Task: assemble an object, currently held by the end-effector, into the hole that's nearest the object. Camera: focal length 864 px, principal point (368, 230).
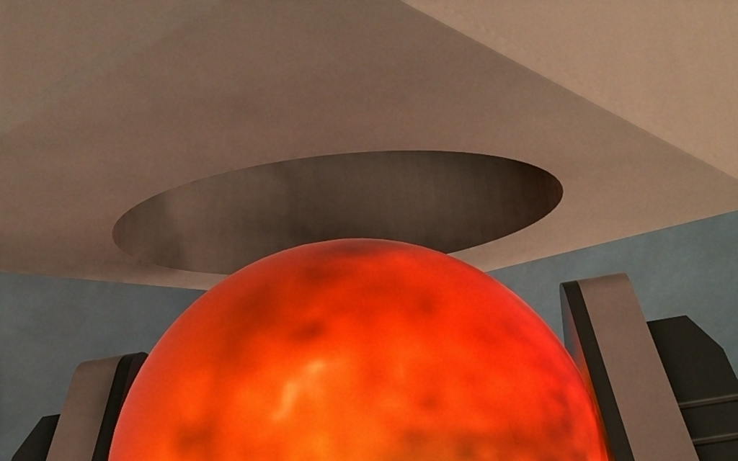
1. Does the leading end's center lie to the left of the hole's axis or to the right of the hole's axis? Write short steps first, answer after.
Leading end at (322, 241), hole at (340, 227)
Gap along the axis ≈ 4.9 mm
Pushed straight in, it lands at (318, 194)
Its miss has a component of 19.4 px left
Scale that way ≈ 9.23 px/mm
Offset = 19.4 / 9.23 = 2.1 mm
So: Left
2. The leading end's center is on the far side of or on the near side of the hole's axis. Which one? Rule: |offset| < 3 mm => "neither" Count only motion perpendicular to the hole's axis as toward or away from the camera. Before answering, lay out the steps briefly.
Leading end at (322, 241), hole at (340, 227)
Gap along the axis ≈ 4.9 mm
Pushed straight in, it lands at (318, 194)
Its miss has a component of 34.3 px to the near side
Scale that way ≈ 2.48 px/mm
Offset = 34.3 / 2.48 = 13.8 mm
So: Near side
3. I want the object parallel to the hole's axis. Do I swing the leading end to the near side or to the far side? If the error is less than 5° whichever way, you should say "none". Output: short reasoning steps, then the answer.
If it were straight, the object would be seen about 76° from end-on
It's seen about 89° from end-on
Its back end leans 89 - 76 = 13° to the far side, so its leading end points to the near side
So: Far side
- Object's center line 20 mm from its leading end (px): (353, 442)
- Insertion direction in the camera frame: [-0.11, -0.96, 0.24]
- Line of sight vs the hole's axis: 75°
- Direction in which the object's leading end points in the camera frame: [-0.15, -0.99, 0.02]
